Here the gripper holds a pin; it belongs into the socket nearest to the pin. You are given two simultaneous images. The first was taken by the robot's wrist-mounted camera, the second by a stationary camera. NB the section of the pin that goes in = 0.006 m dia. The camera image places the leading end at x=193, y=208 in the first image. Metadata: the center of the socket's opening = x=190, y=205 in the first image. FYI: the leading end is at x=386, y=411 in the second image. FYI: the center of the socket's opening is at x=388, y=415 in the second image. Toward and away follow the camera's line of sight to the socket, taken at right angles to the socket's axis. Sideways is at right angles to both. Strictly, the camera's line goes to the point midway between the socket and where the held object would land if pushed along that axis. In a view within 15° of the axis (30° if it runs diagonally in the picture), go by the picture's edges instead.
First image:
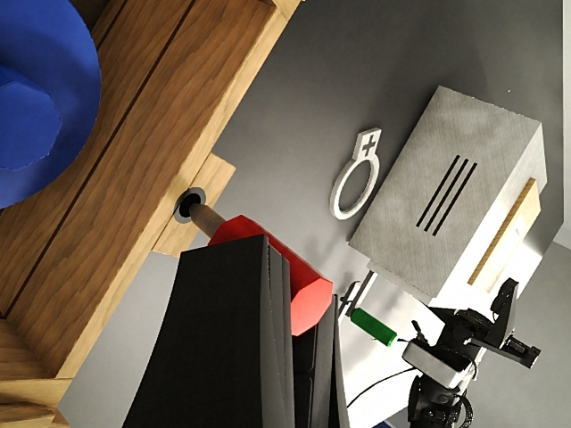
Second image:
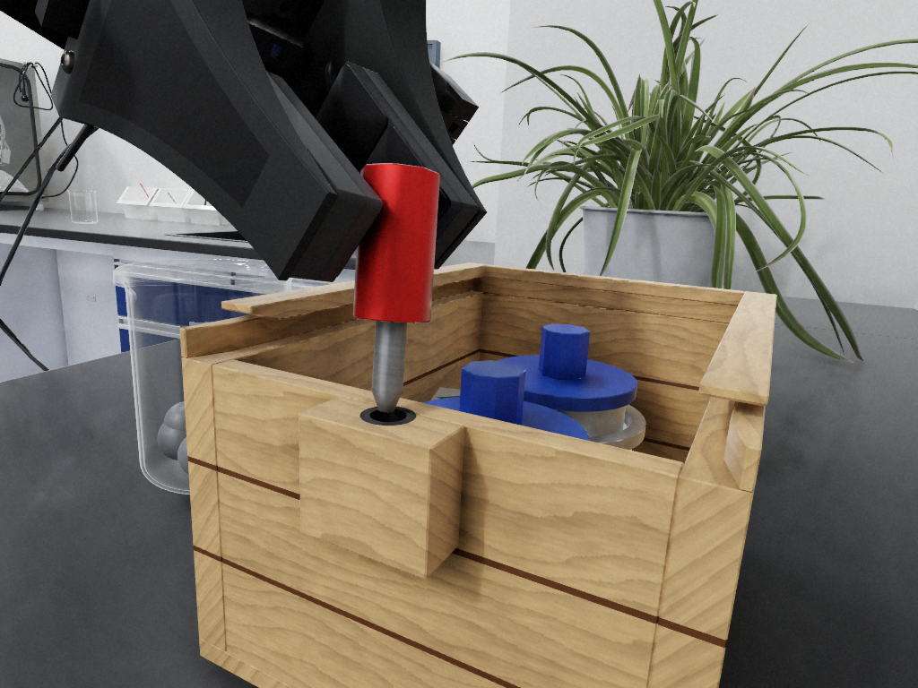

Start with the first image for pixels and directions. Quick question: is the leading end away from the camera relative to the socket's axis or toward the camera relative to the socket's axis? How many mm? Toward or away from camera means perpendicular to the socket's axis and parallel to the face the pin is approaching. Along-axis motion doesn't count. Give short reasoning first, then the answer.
The first image: leading end at x=193, y=208, socket at x=190, y=205
The second image: leading end at x=386, y=411, socket at x=388, y=415
Let g be the gap along the axis, d the offset away from the first image's camera, and s the offset downward in the first image
s ≈ 0.1 mm
In the first image it looks 1.1 mm out along the axis: 0.77 g + 0.64 d = 1.1
In the second image it looks 0.7 mm out along the axis: 0.94 g - 0.26 d + 0.23 s = 0.7
Solving: g = 0.9 mm, d = 0.6 mm
So: 0.6 mm away

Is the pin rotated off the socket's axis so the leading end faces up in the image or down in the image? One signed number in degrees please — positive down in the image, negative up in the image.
-4

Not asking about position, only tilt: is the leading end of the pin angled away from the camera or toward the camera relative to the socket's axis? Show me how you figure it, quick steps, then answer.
Leading end at x=193, y=208
30 mm back along its center line: x=262, y=267
If it were straight, that would be at x=274, y=265
The difference has a component of 8.1 px toward the camera
At about 2.06 px/mm, that's 8.1 / 2.06 = 3.9 mm
Its back end leans asin(3.9 / 30) = 7° that way, so its leading end points away from the camera
So: Away

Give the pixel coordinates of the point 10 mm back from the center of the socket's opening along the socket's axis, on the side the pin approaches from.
x=215, y=222

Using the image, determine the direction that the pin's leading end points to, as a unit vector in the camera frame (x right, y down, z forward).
[-0.64, -0.46, 0.62]

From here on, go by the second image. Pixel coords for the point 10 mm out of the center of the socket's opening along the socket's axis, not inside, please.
x=389, y=366

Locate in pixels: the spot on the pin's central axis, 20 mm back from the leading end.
x=392, y=309

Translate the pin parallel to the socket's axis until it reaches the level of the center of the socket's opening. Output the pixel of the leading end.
x=385, y=416

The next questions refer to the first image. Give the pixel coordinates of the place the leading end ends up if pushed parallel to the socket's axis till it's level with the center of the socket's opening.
x=191, y=206
